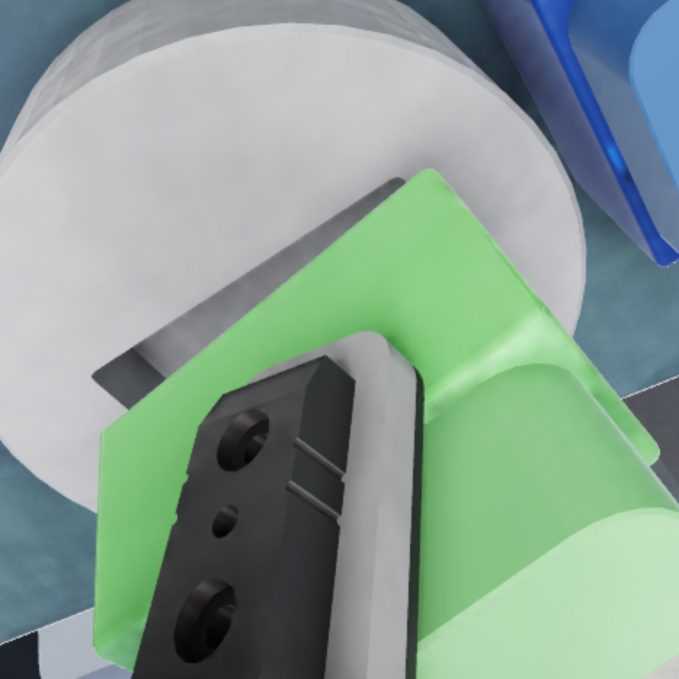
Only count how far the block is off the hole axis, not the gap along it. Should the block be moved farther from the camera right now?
Yes

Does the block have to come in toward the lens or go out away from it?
out

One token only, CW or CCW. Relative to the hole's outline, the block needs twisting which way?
CW

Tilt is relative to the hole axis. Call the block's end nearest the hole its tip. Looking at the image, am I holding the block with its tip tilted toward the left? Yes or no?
Yes

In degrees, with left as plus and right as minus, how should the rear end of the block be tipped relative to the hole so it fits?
+4°

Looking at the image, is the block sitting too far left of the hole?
No
